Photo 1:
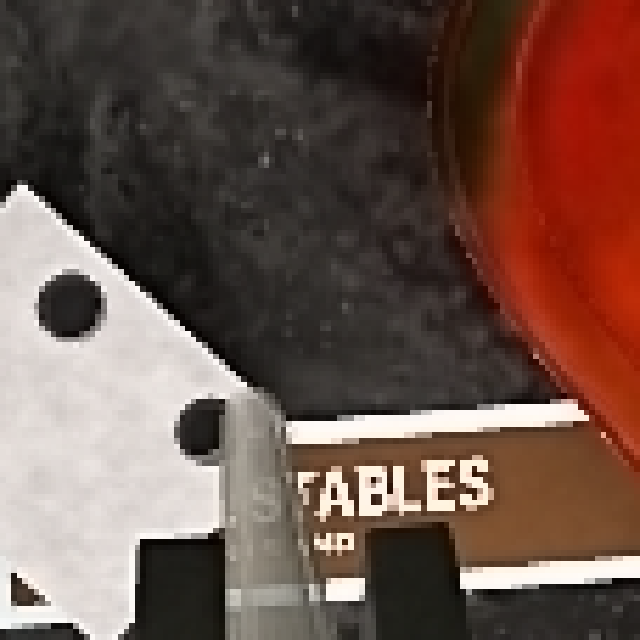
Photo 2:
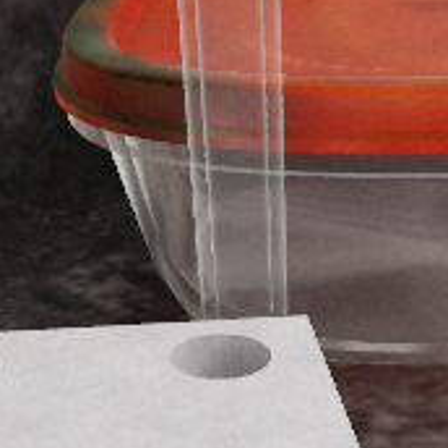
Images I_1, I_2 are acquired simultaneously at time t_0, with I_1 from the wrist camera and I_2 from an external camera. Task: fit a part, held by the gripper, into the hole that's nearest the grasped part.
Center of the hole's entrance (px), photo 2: (220, 355)
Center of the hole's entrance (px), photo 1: (210, 431)
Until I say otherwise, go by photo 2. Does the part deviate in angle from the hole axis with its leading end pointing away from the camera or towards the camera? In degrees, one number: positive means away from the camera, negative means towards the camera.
+5
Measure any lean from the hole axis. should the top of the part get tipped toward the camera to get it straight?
no
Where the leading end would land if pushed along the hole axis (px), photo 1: (250, 417)
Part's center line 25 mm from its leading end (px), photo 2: (233, 93)
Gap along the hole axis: 3 mm
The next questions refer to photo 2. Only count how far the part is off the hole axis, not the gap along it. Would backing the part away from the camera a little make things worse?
Yes
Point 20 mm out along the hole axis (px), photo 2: (217, 178)
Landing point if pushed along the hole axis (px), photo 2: (244, 331)
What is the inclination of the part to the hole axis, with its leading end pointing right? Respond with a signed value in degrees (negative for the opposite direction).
+2
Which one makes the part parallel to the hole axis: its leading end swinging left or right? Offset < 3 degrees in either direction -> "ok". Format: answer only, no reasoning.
ok
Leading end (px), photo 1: (252, 419)
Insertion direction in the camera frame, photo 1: [-0.02, -0.17, 0.98]
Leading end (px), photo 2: (244, 308)
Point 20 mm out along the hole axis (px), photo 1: (222, 441)
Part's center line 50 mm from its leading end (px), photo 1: (256, 458)
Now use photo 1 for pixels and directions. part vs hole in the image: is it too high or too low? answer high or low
high
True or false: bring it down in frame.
True
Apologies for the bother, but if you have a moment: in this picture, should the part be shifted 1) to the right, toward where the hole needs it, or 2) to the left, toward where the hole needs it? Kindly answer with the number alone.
2
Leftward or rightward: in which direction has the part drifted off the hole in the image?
Rightward
